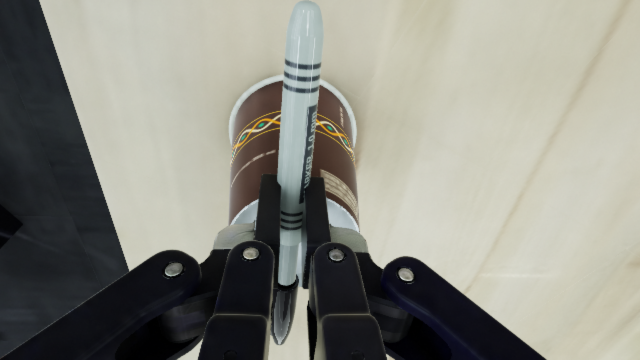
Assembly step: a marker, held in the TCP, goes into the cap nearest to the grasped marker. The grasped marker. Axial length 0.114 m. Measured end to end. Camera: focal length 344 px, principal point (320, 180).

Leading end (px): (285, 277)
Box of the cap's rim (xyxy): [274, 271, 296, 288]
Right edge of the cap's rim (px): (296, 280)
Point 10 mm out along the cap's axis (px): (287, 265)
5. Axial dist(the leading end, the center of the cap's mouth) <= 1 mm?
No
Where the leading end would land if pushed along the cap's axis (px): (285, 282)
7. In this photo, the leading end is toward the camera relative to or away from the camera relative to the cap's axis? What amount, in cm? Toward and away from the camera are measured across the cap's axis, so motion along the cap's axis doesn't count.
Toward, 0.2 cm
